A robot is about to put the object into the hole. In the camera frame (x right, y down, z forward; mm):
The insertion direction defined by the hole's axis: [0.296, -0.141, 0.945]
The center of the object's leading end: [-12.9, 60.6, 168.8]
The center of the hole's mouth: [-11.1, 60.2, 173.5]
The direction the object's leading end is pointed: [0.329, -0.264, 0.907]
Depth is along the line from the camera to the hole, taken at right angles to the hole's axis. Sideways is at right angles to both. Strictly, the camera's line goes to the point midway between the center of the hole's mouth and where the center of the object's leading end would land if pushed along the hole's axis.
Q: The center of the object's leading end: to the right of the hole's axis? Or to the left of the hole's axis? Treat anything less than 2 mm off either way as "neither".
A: neither

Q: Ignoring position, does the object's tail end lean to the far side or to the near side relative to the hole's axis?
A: far side

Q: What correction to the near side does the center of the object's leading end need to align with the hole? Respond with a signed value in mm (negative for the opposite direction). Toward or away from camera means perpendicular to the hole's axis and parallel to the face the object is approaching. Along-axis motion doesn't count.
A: 0
